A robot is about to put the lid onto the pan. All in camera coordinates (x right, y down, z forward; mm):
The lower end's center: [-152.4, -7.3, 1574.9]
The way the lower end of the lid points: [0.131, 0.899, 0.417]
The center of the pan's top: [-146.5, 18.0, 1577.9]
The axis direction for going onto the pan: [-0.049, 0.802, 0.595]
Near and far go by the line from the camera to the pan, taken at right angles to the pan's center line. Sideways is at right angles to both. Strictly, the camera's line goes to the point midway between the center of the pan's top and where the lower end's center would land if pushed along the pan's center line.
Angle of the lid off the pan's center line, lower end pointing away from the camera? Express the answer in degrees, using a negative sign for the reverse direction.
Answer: -13
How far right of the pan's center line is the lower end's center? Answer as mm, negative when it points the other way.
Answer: -6
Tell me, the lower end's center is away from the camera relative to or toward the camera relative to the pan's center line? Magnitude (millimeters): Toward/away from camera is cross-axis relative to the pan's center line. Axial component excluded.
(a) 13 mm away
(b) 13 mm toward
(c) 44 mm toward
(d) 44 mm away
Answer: a
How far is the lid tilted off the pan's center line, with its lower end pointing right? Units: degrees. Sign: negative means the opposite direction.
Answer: 9
